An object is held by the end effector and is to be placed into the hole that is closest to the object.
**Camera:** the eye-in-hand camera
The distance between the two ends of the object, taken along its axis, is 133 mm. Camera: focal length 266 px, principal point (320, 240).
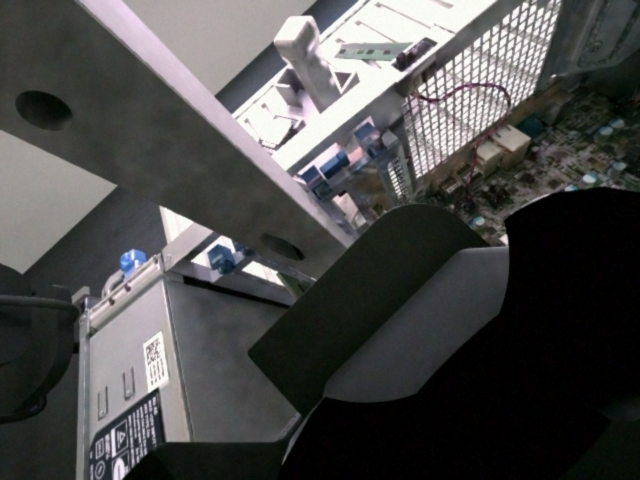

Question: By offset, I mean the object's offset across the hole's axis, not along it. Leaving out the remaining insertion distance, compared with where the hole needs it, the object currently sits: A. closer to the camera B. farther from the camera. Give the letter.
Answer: B
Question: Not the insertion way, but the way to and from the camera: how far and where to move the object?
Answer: 10 mm closer to the camera
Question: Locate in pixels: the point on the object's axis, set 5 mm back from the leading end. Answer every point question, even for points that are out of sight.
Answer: (300, 286)
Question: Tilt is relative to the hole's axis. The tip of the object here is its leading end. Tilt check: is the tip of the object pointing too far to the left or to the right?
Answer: left
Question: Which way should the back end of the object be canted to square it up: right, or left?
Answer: It should be canted left.
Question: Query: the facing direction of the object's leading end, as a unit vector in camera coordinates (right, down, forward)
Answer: [-0.62, -0.63, 0.46]
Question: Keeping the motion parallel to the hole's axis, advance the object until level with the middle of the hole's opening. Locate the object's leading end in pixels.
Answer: (285, 261)
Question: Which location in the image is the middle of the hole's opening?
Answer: (284, 248)
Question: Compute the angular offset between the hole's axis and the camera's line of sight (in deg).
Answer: 57°
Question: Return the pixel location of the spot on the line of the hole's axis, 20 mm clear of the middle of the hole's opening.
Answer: (304, 287)
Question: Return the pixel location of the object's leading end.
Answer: (294, 278)
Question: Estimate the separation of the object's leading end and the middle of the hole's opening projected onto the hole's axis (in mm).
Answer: 10 mm
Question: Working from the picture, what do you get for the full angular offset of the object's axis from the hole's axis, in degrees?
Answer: 12°
